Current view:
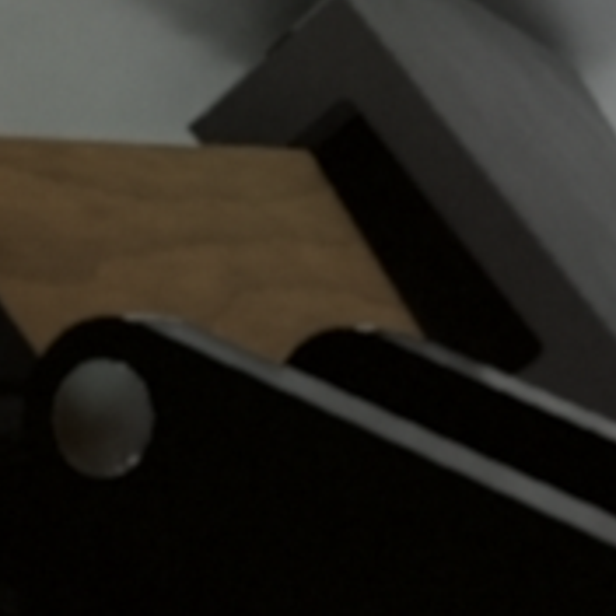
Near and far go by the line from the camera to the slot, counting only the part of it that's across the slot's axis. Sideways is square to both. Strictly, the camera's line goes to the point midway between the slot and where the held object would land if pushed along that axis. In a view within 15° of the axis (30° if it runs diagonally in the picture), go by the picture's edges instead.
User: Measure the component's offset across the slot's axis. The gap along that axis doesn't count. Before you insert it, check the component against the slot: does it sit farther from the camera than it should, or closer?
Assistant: Farther
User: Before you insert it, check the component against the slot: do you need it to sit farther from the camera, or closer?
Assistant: Closer
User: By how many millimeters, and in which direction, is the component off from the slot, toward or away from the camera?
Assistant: 0.8 mm away from the camera
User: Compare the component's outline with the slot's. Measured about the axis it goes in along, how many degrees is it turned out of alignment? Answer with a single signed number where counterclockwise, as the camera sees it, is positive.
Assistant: -4 degrees
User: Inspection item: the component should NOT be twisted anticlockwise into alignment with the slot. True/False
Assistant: False
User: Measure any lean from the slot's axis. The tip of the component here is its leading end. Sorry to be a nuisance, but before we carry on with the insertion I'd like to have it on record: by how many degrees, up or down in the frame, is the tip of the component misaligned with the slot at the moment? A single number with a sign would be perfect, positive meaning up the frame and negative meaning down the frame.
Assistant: -7°
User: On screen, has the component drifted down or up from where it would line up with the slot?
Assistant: Down
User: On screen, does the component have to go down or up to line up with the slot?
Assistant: Up
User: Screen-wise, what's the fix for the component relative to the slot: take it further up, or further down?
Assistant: Take it further up on the screen.
